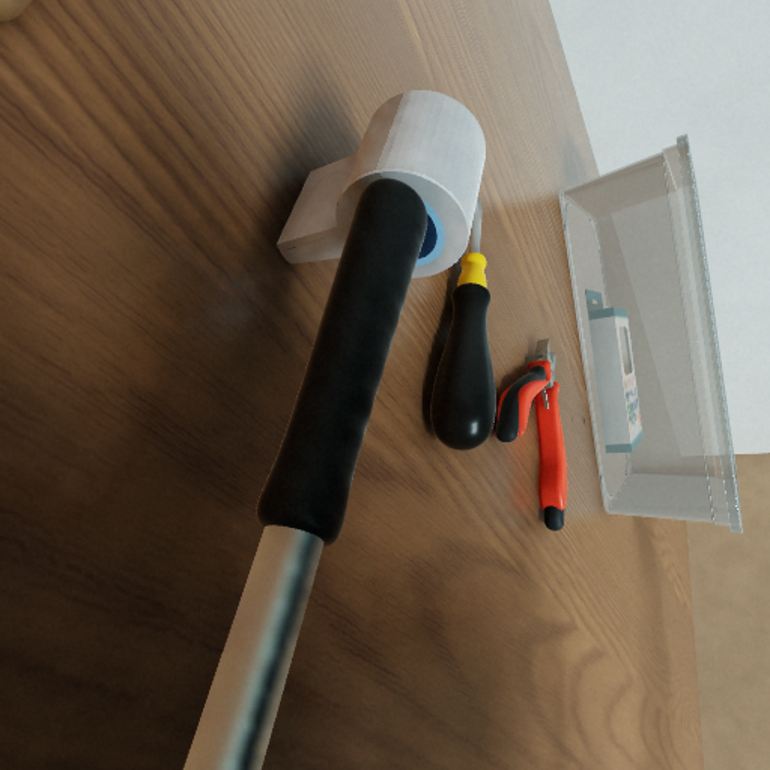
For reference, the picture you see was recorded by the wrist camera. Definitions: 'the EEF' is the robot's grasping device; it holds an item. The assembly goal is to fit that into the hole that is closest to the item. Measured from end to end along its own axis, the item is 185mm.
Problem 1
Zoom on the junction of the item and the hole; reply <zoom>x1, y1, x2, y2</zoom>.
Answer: <zoom>180, 20, 590, 430</zoom>
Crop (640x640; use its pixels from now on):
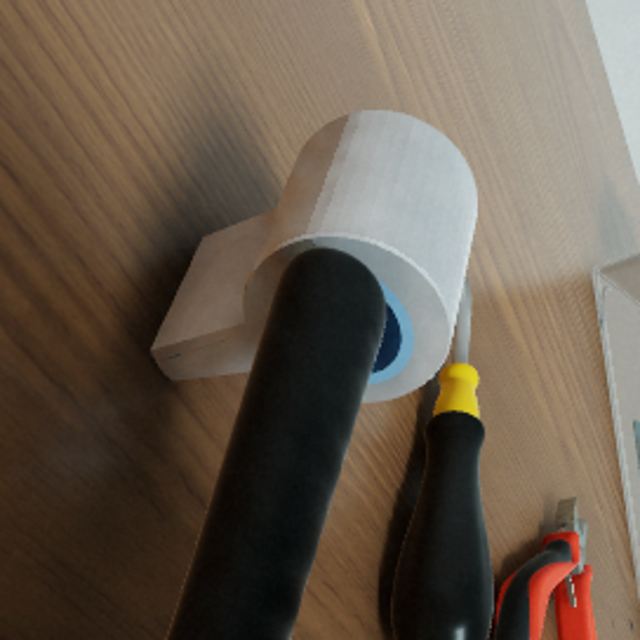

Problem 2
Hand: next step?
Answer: Move the item 3.0 mm to the right and 8.3 mm away from the viewer. Then guide it straight in.
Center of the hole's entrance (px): (344, 327)
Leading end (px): (338, 286)
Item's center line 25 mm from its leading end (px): (302, 402)
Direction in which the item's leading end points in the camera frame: [0.22, -0.84, 0.50]
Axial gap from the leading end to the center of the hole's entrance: 0.5 mm
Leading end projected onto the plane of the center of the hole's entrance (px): (339, 283)
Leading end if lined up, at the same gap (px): (344, 329)
